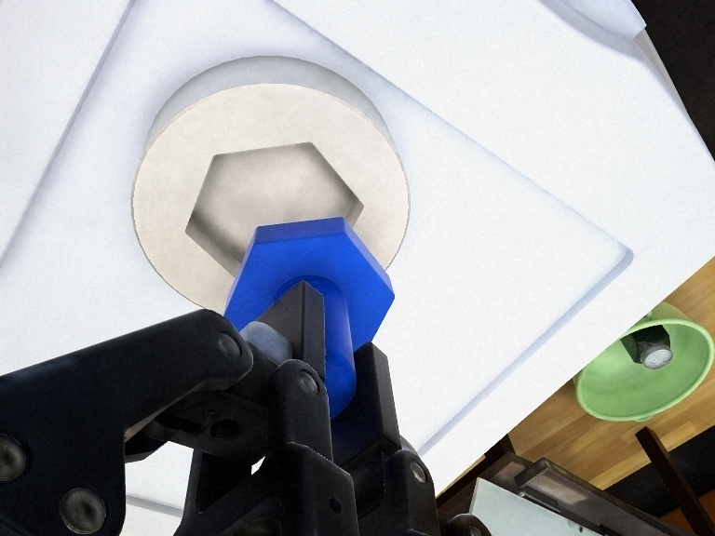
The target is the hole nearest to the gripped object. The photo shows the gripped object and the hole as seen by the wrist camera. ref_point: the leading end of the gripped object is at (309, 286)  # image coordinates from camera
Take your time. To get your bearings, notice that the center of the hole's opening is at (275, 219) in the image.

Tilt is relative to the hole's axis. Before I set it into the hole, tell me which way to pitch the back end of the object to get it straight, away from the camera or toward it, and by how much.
Away from the camera by 11°
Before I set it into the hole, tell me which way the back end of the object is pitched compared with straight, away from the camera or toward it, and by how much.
Toward the camera by 11°
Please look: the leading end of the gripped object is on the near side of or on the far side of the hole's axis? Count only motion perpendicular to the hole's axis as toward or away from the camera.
Far side
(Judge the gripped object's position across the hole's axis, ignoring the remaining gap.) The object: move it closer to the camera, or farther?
Closer
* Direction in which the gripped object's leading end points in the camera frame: [-0.08, -0.43, 0.90]
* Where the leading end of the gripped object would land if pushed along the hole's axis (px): (305, 257)
